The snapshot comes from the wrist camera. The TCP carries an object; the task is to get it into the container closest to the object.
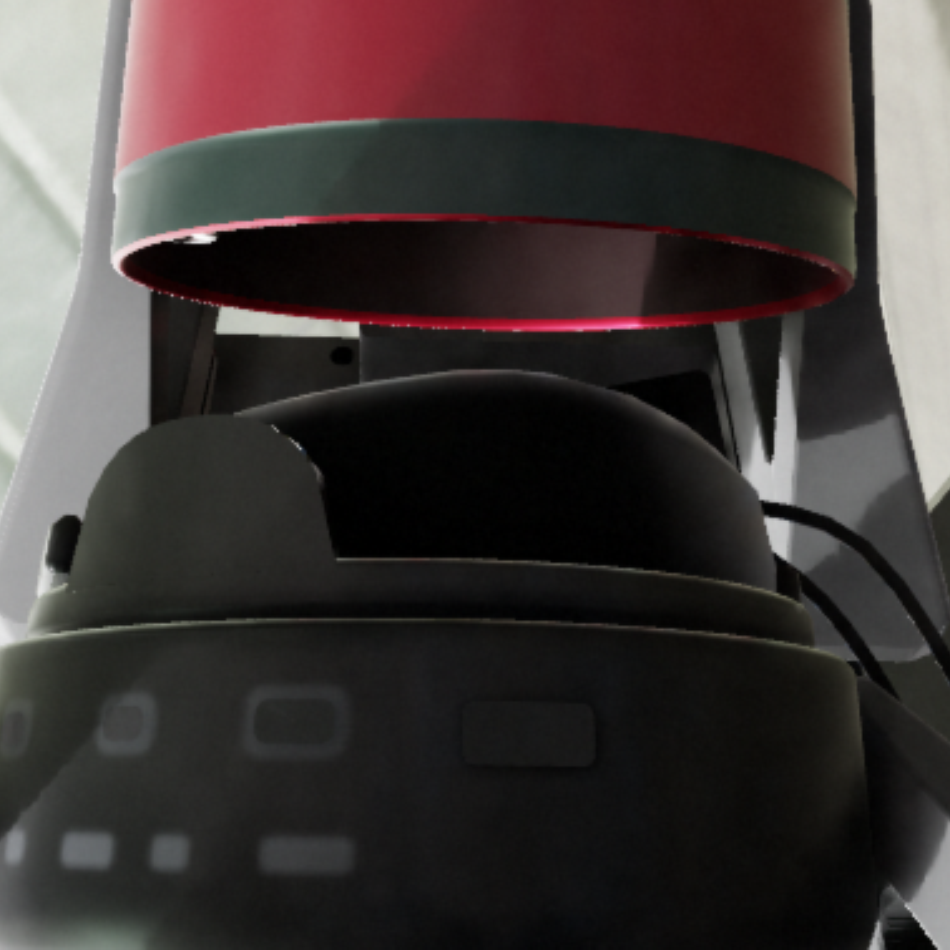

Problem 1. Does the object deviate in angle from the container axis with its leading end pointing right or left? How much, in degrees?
Left, 1 degree

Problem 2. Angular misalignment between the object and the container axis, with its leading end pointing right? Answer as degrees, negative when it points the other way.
-1

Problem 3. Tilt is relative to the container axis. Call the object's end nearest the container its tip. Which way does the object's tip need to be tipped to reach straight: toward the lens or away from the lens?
Toward the lens, by 13°.

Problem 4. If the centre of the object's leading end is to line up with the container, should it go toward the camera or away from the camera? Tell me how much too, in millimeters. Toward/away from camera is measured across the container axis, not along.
0 mm

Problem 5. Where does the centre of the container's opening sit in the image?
(481, 287)

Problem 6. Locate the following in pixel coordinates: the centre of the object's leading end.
(472, 415)

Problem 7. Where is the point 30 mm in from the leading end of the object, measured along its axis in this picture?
(470, 795)

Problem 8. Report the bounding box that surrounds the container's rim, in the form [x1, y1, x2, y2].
[125, 219, 840, 327]

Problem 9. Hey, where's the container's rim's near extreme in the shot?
(483, 218)

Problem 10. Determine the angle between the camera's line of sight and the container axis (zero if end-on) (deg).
82 degrees

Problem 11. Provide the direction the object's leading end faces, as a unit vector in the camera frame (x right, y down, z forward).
[0.01, -0.89, 0.46]

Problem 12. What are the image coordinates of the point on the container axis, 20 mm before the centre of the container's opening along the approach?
(475, 516)

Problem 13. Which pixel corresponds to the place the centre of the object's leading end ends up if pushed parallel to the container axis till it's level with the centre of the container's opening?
(475, 286)
